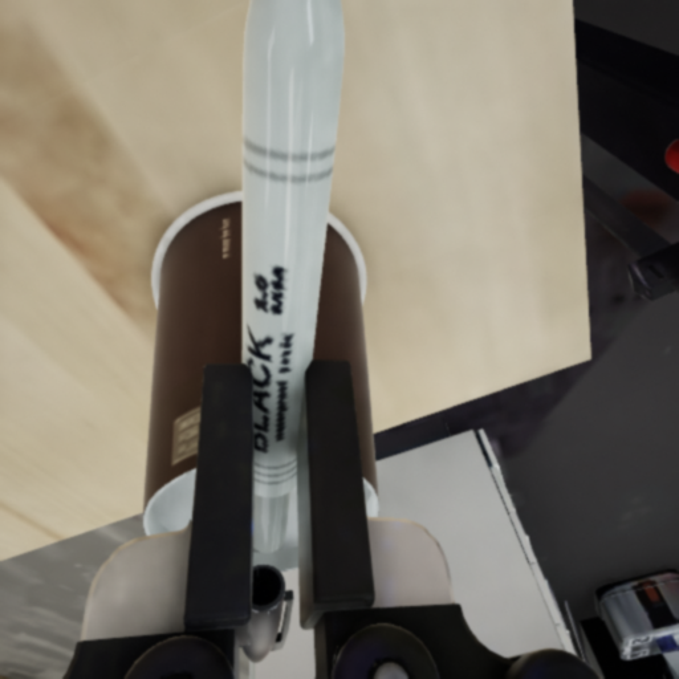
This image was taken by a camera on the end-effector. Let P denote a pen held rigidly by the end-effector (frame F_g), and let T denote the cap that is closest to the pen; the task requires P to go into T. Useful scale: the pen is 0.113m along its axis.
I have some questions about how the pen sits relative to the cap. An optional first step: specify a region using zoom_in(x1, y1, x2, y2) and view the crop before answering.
zoom_in(180, 480, 370, 670)
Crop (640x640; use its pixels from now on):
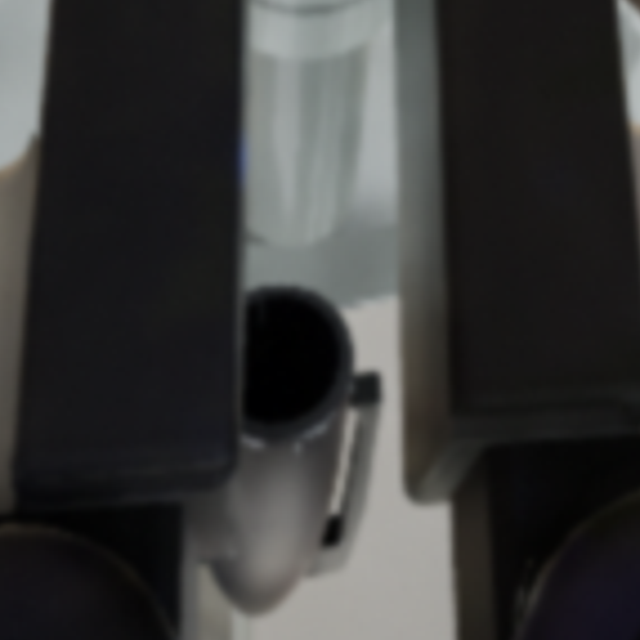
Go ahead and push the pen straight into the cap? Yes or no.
Yes. It's lined up and straight, so slide it straight in.
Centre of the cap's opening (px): (277, 357)
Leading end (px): (294, 185)
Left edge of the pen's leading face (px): (231, 183)
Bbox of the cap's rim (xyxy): [214, 295, 339, 424]
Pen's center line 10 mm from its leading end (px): (298, 113)
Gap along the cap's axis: 27 mm
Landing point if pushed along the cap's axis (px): (278, 356)
